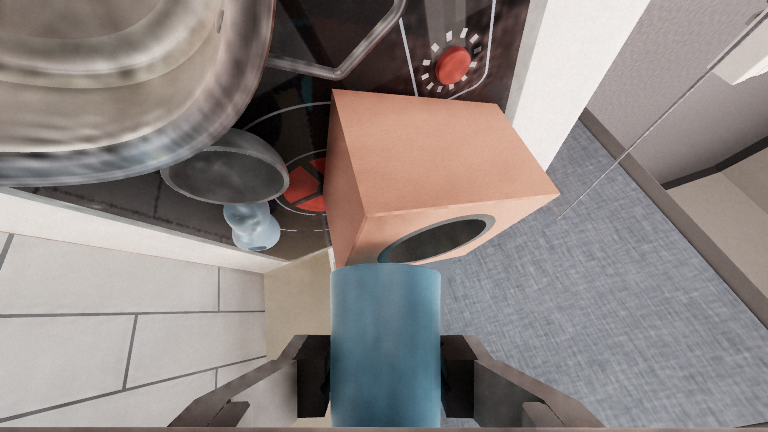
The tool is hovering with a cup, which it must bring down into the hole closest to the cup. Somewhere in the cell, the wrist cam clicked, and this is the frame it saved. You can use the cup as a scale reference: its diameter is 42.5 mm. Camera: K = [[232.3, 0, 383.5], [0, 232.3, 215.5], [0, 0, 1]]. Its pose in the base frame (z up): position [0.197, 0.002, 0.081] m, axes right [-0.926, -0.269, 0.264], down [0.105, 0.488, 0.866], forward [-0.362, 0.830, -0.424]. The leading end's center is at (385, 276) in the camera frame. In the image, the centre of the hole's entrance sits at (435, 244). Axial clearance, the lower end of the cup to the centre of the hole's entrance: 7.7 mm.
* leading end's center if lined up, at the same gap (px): (442, 261)
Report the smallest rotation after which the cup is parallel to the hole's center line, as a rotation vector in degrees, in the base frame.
[5, -15, 0]
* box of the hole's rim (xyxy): [386, 219, 486, 263]
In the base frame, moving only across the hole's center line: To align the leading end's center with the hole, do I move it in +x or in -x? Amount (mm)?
-x, 23.9 mm
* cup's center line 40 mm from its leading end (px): (385, 402)
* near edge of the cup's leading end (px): (373, 262)
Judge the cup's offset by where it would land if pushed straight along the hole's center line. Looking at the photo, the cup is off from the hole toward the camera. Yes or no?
Yes
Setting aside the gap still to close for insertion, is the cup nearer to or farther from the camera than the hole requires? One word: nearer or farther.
nearer
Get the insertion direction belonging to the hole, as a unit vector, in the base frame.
[0.00, 0.00, -1.00]
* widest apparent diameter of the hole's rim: 106 px
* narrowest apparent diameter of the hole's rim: 27 px
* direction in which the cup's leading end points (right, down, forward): [0.00, -0.90, 0.43]
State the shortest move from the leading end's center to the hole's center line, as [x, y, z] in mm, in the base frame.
[-23.9, -5.1, 0.0]
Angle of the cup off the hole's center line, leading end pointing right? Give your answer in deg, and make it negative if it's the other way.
15.2
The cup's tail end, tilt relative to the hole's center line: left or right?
left
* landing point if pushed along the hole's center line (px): (380, 257)
